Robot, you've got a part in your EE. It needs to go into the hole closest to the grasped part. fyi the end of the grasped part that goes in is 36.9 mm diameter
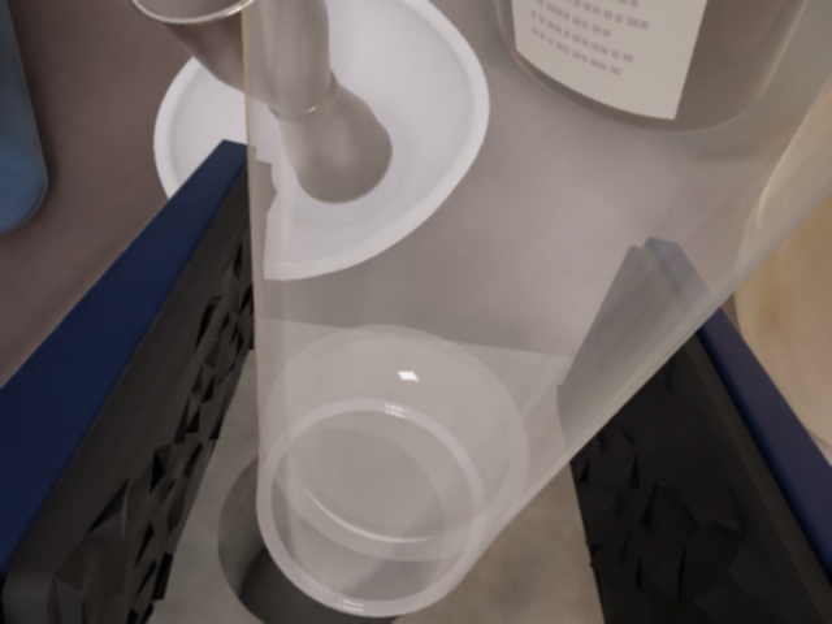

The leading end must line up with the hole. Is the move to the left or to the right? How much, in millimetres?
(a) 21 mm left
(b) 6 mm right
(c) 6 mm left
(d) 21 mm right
c

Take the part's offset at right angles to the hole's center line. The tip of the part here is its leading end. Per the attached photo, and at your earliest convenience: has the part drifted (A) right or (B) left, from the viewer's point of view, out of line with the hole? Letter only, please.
A

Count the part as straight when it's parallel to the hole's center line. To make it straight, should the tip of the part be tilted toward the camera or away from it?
The tip should be tilted 2° toward the camera.

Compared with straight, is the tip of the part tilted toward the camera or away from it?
The tip is tilted 2° away from the camera.

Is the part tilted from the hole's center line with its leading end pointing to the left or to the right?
Left

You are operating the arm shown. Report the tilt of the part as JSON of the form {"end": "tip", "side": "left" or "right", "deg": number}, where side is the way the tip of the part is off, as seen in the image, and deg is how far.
{"end": "tip", "side": "left", "deg": 7}

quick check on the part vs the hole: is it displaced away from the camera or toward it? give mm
toward the camera, 6 mm

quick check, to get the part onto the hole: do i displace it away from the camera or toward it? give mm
away from the camera, 6 mm
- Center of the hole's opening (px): (333, 521)
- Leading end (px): (373, 499)
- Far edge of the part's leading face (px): (377, 403)
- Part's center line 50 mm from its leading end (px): (465, 256)
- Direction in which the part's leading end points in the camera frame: [-0.22, 0.66, 0.72]
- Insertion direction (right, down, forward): [-0.10, 0.70, 0.71]
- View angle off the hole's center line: 27 degrees
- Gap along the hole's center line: 19 mm
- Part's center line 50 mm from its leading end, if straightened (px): (401, 235)
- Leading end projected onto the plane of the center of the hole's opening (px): (367, 556)
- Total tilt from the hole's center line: 7 degrees
